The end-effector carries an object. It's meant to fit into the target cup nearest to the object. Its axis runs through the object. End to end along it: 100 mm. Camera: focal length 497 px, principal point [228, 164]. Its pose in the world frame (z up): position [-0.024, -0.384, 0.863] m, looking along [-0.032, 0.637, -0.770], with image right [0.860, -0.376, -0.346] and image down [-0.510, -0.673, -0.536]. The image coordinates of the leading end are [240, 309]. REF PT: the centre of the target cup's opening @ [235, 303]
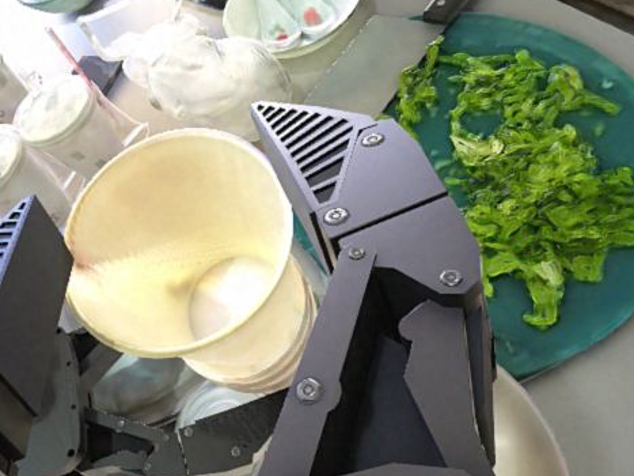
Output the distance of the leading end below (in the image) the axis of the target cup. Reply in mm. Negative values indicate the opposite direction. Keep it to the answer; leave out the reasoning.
10.7

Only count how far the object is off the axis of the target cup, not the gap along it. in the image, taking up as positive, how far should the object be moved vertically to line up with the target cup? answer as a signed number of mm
+10.7 mm

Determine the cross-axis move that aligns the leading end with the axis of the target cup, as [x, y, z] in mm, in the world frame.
[-4.3, 13.6, 0.0]

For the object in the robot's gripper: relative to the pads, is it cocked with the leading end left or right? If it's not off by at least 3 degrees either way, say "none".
none

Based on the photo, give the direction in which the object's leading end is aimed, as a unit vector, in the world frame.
[-0.07, 0.09, -0.99]

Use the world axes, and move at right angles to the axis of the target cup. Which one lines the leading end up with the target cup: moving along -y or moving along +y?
+y

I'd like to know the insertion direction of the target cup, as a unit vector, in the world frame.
[0.00, 0.00, -1.00]

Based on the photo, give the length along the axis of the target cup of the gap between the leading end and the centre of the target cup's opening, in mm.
18.8 mm

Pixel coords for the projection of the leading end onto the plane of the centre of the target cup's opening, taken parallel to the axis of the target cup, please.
[252, 321]

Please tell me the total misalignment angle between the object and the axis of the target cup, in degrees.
6 degrees
